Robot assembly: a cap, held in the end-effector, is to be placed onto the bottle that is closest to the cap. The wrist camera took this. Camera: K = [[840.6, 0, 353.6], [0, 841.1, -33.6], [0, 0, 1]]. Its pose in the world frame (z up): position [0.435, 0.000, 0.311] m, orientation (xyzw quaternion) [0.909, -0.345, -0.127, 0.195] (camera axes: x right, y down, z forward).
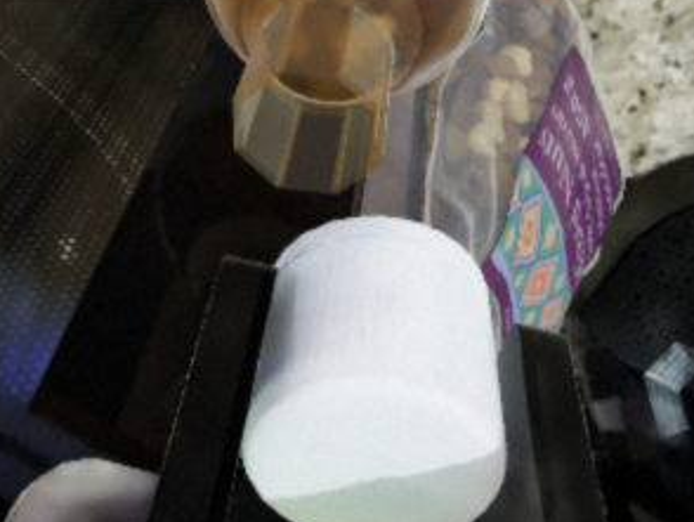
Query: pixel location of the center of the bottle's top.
[308, 132]
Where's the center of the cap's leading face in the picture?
[376, 298]
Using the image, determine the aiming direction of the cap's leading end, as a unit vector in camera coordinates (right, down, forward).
[0.09, -0.46, 0.89]
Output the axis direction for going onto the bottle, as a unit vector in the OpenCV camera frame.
[0.10, -0.44, 0.89]
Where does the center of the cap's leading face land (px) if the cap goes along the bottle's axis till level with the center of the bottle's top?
[386, 187]
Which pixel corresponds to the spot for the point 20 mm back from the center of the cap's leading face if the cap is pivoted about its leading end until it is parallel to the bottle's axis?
[364, 434]
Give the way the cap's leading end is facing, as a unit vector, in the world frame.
[0.00, 0.01, -1.00]
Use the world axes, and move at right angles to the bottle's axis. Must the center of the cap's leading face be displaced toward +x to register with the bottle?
no
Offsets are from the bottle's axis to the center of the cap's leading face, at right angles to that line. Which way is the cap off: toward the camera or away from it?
Away from the camera, 8.3 mm.
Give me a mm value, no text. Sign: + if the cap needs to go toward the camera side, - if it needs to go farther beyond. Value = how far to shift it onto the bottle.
8.3
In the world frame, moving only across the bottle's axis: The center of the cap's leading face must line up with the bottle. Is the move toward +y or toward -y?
+y
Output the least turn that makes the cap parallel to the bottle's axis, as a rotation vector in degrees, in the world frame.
[-1, 0, 0]
